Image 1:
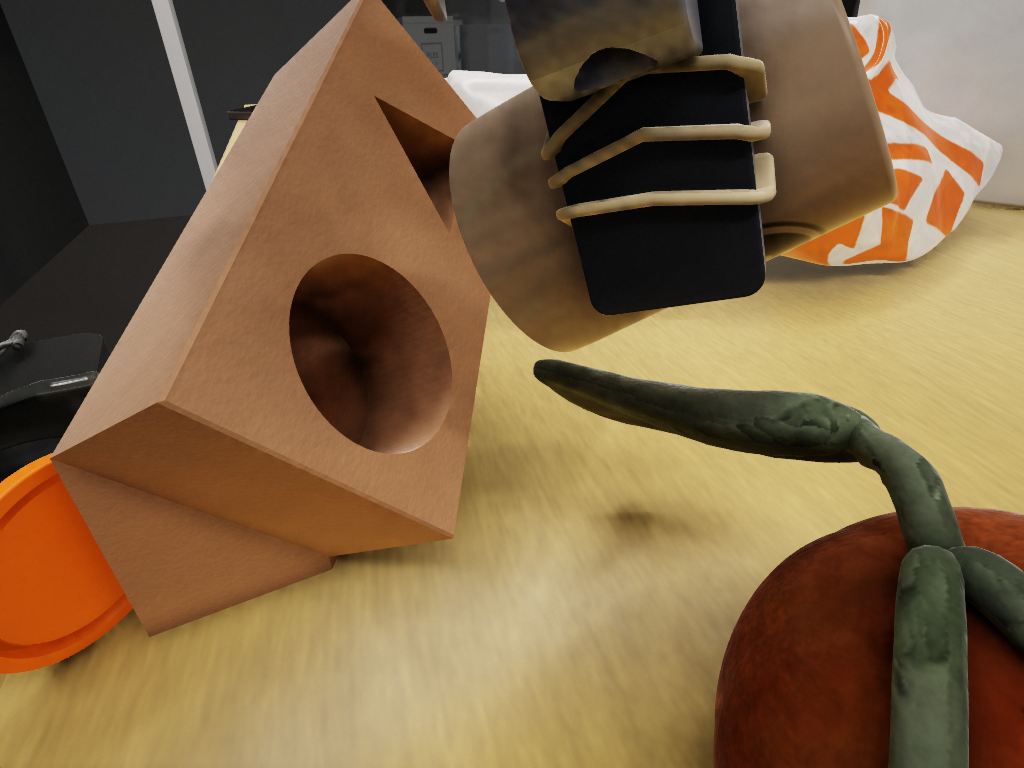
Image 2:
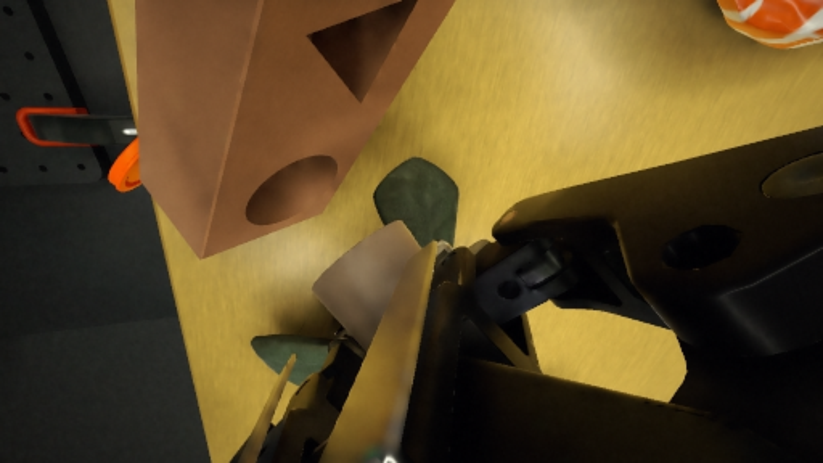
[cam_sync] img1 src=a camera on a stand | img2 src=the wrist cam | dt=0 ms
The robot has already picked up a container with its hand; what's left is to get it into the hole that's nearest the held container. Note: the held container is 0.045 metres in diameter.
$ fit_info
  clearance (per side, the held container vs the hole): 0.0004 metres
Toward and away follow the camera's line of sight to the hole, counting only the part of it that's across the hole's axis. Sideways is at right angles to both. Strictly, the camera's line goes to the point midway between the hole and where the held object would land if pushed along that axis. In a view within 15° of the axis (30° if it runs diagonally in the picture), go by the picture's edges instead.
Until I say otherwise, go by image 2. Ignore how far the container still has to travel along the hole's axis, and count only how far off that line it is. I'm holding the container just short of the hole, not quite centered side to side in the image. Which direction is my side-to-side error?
Rightward.

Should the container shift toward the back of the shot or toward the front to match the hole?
Toward the back

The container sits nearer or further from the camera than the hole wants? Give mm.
Nearer, 9.2 mm.

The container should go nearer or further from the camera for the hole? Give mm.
Further, 9.2 mm.
